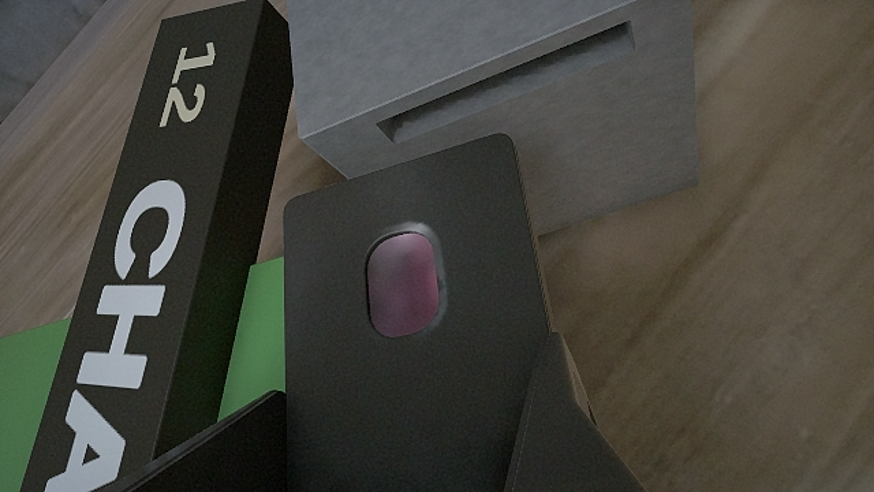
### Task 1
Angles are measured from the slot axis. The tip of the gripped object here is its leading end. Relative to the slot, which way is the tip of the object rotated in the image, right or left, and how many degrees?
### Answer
Right, 3 degrees
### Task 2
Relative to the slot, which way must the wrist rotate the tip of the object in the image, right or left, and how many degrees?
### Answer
Left, 3 degrees
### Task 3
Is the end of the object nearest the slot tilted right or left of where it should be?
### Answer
right
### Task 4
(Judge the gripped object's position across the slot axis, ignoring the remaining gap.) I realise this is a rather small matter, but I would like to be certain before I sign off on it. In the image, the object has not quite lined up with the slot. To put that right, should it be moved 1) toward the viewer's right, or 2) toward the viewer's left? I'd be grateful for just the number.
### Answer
1
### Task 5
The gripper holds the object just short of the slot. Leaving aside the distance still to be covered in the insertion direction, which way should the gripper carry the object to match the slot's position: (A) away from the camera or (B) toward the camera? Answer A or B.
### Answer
B
